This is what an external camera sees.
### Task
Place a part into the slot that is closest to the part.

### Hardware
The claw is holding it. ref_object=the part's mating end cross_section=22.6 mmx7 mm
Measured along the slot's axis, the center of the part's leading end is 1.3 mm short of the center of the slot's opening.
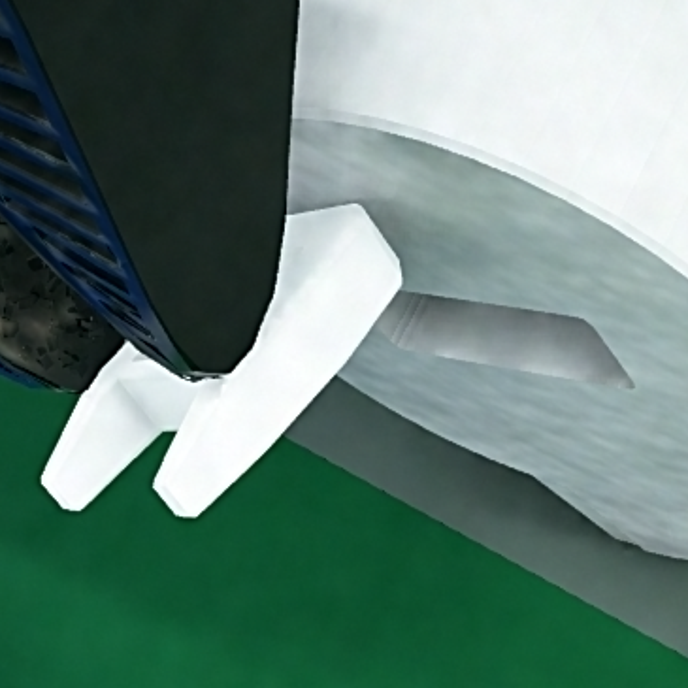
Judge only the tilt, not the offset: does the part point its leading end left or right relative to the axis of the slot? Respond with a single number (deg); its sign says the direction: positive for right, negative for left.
14

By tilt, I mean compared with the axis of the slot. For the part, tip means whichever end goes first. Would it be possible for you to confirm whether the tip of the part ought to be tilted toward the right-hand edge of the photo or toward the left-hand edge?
It ought to be tilted toward the left-hand edge.

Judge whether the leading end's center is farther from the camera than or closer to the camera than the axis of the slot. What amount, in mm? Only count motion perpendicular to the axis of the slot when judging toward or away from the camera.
7.0 mm closer

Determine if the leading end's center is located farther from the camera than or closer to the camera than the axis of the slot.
Closer

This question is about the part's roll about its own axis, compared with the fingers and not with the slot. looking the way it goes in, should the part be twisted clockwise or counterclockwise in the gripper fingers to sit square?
counterclockwise

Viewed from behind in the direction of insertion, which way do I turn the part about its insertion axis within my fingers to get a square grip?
Anticlockwise

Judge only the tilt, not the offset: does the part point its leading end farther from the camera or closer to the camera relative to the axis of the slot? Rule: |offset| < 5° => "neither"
Farther

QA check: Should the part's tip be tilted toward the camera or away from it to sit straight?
The tip should be tilted 8° toward the camera.

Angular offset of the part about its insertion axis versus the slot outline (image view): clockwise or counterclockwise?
counterclockwise

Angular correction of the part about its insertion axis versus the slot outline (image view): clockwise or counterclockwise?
clockwise

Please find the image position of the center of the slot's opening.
(485, 334)

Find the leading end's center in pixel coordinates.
(342, 239)

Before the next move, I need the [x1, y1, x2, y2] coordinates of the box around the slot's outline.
[337, 280, 640, 391]

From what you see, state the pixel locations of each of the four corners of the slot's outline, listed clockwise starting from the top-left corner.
(337, 280), (587, 318), (640, 391), (397, 348)

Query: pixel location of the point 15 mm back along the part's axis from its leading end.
(226, 358)

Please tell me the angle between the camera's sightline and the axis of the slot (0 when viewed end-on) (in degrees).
68

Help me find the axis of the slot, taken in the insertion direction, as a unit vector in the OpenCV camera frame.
[0.44, -0.87, 0.22]

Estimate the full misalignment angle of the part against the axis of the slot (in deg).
16
